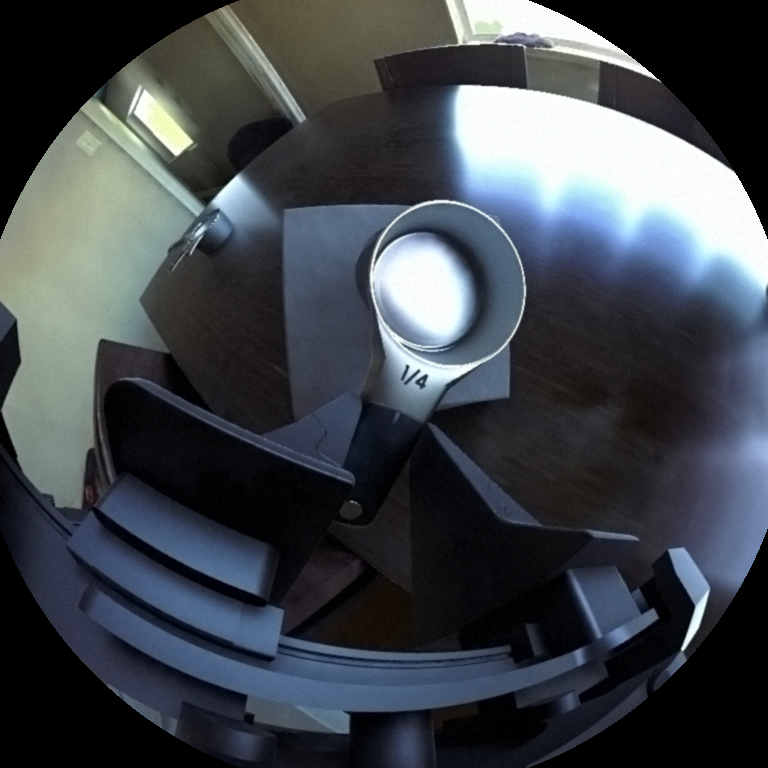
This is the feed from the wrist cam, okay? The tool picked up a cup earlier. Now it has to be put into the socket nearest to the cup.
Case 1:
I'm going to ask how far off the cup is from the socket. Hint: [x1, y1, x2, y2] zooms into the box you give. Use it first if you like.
[260, 190, 560, 490]
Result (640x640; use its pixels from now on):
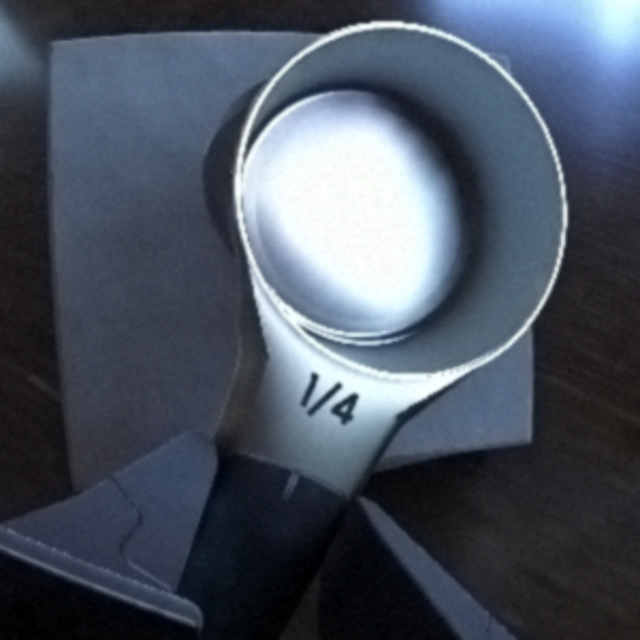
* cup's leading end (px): (363, 211)
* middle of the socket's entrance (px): (322, 179)
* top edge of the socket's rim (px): (320, 72)
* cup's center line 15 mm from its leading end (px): (394, 204)
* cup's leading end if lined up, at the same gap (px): (359, 150)
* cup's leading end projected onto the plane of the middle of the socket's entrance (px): (326, 230)
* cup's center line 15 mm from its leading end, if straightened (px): (392, 198)

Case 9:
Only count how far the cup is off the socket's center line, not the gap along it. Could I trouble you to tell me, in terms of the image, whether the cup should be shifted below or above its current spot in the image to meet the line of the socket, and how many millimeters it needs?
Above, 12.6 mm

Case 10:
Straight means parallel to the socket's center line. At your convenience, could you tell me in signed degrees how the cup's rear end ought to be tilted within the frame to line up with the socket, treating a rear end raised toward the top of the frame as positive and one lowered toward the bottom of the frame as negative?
+4°

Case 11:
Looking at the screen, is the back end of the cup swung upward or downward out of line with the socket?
downward
